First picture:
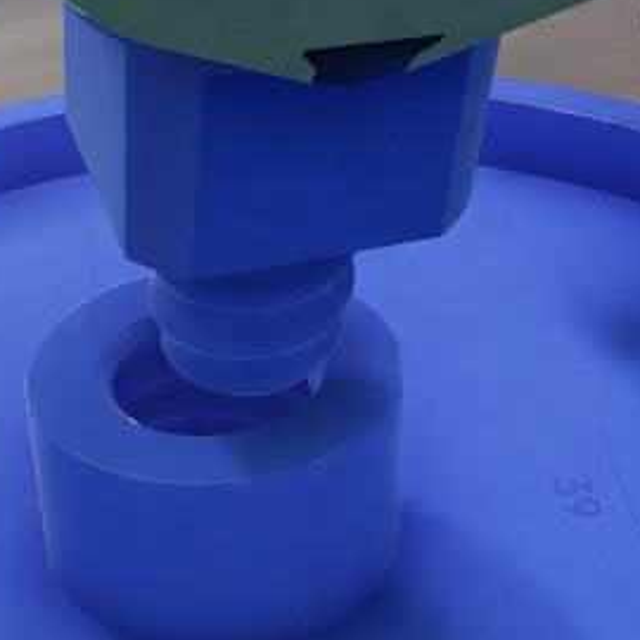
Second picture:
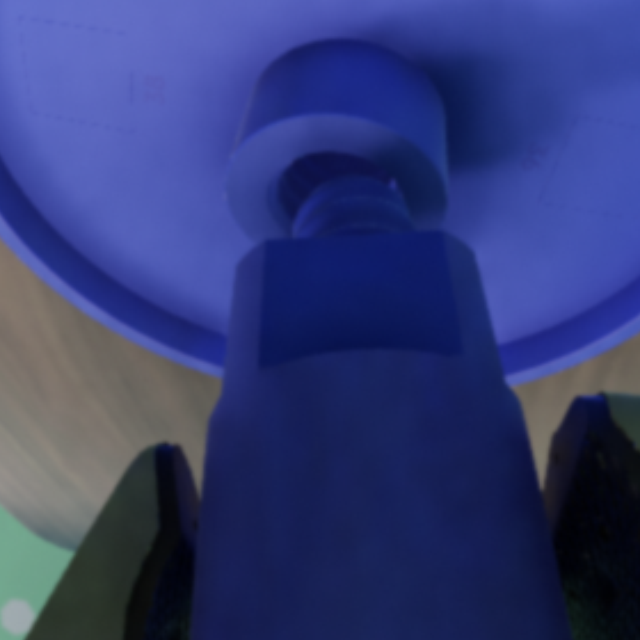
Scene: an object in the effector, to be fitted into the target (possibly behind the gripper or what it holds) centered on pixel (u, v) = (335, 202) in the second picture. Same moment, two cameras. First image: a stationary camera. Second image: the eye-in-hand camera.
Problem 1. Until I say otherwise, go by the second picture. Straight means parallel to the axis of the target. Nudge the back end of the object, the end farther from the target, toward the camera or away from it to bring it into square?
Away from it
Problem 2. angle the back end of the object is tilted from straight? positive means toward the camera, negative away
+4°
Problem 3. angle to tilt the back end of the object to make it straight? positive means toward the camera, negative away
-4°
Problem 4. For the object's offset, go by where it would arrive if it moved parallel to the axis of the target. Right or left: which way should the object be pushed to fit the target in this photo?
It should be pushed to the left.
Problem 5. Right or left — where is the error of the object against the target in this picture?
Right
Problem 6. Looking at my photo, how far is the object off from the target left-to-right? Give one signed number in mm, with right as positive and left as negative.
+3.4 mm
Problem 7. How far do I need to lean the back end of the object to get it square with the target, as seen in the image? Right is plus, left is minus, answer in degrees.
-6°
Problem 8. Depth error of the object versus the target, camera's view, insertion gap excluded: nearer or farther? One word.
nearer
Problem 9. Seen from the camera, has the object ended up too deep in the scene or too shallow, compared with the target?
Too shallow
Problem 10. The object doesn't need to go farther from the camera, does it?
Yes, it does.
